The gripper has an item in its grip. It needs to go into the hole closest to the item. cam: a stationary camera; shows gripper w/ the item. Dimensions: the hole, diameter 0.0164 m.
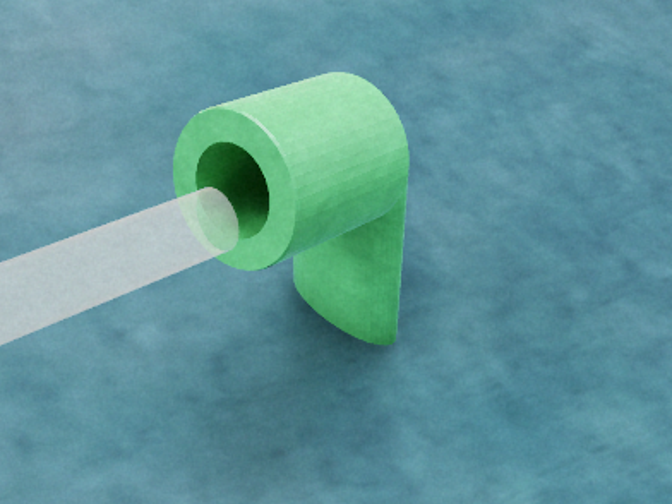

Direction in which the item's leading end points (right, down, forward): [0.71, -0.32, 0.62]
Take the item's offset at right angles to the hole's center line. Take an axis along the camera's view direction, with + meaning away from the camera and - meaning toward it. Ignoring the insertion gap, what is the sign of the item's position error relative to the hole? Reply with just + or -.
+
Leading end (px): (217, 219)
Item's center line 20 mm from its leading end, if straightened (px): (125, 255)
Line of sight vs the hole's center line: 47°
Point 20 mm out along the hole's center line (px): (141, 224)
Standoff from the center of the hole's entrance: 3.0 mm
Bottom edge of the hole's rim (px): (250, 237)
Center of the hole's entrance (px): (231, 190)
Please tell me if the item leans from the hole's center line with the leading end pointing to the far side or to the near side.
Near side
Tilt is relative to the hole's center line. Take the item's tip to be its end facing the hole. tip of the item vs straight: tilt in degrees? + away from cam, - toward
-8°
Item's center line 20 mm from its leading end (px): (115, 259)
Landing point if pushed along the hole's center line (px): (229, 214)
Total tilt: 8°
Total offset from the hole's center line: 4.4 mm
